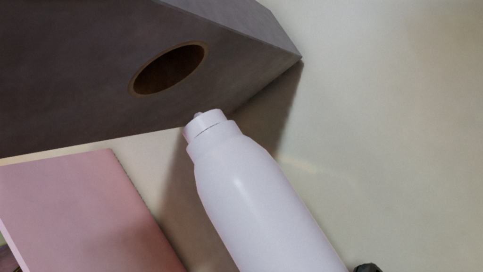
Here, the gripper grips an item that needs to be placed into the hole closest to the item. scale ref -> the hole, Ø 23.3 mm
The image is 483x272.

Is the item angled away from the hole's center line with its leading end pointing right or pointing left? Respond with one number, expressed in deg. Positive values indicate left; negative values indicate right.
-1
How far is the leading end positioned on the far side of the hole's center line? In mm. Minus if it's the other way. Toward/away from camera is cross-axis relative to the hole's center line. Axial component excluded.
-0.2
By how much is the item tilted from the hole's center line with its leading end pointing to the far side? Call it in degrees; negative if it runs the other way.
+6
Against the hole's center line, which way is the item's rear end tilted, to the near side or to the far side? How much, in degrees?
6° to the near side
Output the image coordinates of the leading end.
(196, 113)
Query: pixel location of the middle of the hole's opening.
(170, 71)
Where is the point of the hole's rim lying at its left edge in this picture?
(135, 92)
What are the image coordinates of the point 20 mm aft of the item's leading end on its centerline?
(233, 172)
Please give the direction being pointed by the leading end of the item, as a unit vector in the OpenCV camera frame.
[-0.53, -0.82, 0.23]
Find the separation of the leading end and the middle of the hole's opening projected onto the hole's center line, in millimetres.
14.8
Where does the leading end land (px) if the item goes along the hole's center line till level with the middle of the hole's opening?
(169, 71)
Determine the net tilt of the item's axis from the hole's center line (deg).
6
